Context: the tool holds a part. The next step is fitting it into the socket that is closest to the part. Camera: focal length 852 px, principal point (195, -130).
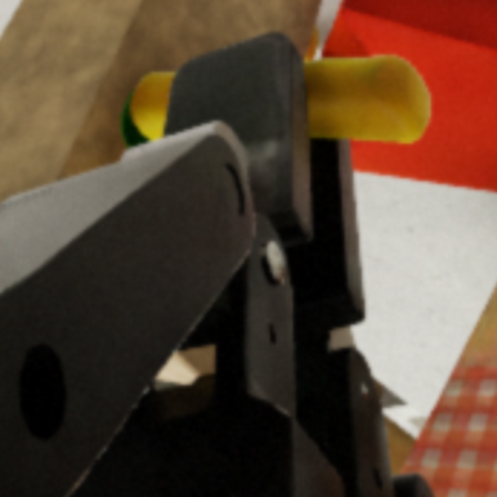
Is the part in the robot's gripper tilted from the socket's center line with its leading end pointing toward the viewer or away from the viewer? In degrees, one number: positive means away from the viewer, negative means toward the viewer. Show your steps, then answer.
Leading end at (146, 110)
50 mm back along its center line: (393, 101)
If it were straight, that would be at (395, 98)
The difference has a component of 1.7 px toward the viewer
At about 2.74 px/mm, that's 1.7 / 2.74 = 0.6 mm
Its tail end leans asin(0.6 / 50) = 1° that way, so its leading end points away from the viewer
So: 1
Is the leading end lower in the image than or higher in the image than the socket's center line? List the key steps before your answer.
Leading end at (146, 110), socket at (149, 128)
Gap along the axis ≈ 0.9 mm
Pushed straight in, it lands at (143, 110)
Its miss has a component of 18.1 px toward the top of the picture
Scale that way ≈ 5.53 px/mm
Offset = 18.1 / 5.53 = 3.3 mm
So: higher
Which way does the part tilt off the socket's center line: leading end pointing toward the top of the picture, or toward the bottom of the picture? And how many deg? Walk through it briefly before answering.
Leading end at (146, 110)
50 mm back along its center line: (393, 101)
If it were straight, that would be at (395, 98)
The difference has a component of 2.7 px toward the bottom of the picture
At about 6.76 px/mm, that's 2.7 / 6.76 = 0.4 mm
Its tail end leans asin(0.4 / 50) = 0° that way
So: 0°
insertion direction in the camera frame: [-0.80, 0.20, 0.57]
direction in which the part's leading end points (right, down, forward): [-0.79, 0.19, 0.58]
